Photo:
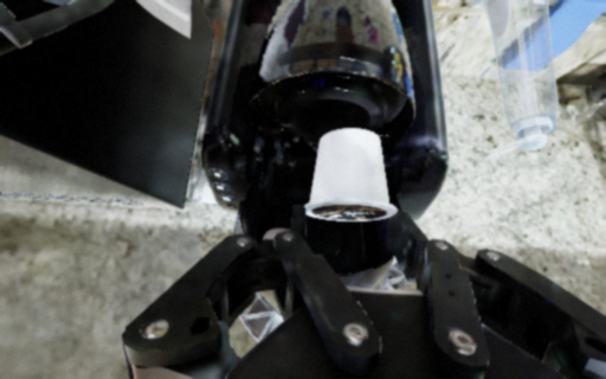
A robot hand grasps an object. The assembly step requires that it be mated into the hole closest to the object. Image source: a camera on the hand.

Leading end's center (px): (349, 142)
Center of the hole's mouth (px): (329, 120)
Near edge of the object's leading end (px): (351, 128)
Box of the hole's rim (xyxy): [289, 99, 370, 137]
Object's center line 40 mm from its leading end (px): (348, 207)
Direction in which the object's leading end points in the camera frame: [0.05, -0.96, 0.27]
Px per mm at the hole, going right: 1.7
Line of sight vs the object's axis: 65°
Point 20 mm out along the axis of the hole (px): (327, 152)
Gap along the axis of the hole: 9.9 mm
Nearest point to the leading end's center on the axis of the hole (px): (328, 136)
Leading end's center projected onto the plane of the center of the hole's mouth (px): (349, 127)

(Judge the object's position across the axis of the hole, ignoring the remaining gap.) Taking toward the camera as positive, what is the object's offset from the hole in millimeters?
-8.2 mm

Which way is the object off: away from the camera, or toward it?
away
